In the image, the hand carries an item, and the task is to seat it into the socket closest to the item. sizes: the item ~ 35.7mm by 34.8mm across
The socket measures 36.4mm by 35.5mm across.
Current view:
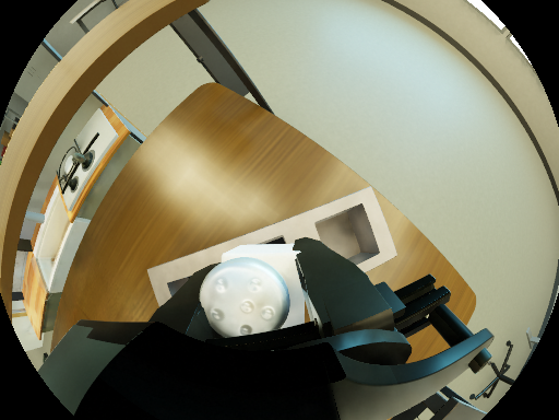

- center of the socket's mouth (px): (265, 271)
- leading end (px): (268, 273)
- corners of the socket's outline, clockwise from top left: (228, 254), (282, 234), (303, 288), (248, 307)
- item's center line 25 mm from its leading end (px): (266, 281)
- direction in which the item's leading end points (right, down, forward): [0.00, 0.16, 0.99]
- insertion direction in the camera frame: [0.01, 0.18, 0.98]
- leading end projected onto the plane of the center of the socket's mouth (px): (268, 272)
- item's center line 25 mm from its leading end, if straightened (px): (265, 280)
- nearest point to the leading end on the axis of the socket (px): (265, 272)

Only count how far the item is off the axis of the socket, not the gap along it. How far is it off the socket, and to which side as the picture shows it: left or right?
2.1 mm to the right

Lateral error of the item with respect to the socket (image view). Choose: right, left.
Right

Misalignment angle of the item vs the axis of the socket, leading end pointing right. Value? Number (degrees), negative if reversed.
-1

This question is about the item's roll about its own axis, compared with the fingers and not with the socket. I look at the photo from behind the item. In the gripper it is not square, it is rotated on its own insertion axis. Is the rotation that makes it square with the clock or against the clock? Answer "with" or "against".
against

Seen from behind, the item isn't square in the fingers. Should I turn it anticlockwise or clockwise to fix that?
anticlockwise

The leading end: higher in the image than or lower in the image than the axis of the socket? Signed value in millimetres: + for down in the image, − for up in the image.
0.6

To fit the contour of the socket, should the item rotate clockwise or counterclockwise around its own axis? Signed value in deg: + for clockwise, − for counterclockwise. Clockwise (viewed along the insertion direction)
-19

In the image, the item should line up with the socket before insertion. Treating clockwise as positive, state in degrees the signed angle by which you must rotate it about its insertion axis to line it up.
-19°
